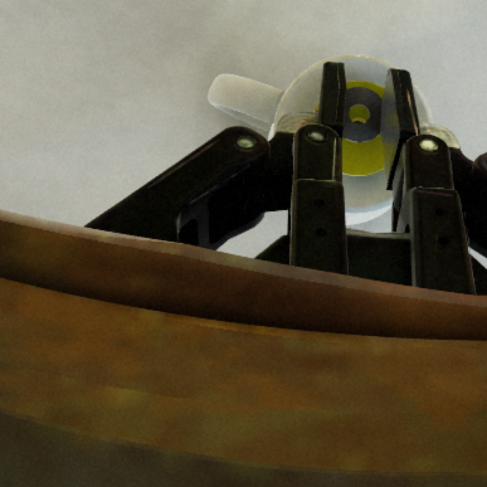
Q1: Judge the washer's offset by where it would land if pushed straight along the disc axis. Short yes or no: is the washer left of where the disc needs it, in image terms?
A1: Yes
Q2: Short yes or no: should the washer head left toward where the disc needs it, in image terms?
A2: No
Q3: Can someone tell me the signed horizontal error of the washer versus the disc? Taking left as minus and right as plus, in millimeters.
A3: -1.9 mm
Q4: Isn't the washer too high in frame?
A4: Yes
